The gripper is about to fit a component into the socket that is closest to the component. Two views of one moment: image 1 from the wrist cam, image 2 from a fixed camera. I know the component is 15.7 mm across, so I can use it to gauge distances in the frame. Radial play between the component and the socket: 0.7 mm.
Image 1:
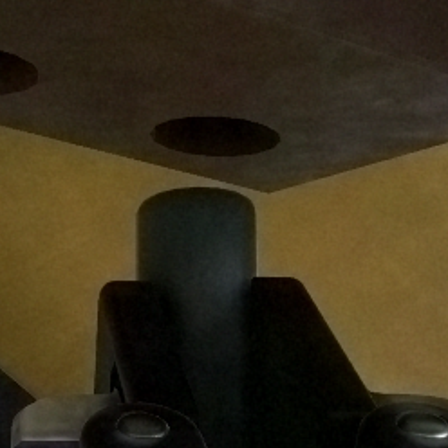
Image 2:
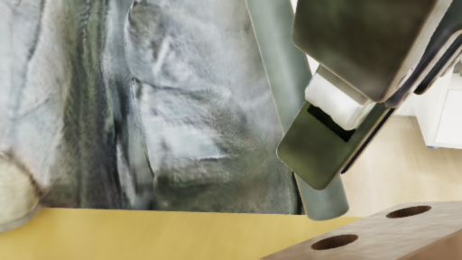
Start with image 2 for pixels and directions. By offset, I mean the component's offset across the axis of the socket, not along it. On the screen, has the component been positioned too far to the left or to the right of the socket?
It has been positioned too far to the right.
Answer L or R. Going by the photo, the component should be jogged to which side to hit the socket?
L
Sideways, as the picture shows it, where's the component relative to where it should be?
Too far right
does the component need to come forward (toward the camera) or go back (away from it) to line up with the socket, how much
forward, 1.7 mm
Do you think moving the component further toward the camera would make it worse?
No
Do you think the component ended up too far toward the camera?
No
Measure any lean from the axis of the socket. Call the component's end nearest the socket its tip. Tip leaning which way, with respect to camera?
Away from the camera.
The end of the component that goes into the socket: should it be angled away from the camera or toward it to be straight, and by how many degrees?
Toward the camera, 5°
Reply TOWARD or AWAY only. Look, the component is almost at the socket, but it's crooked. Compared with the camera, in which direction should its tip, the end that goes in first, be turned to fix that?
TOWARD
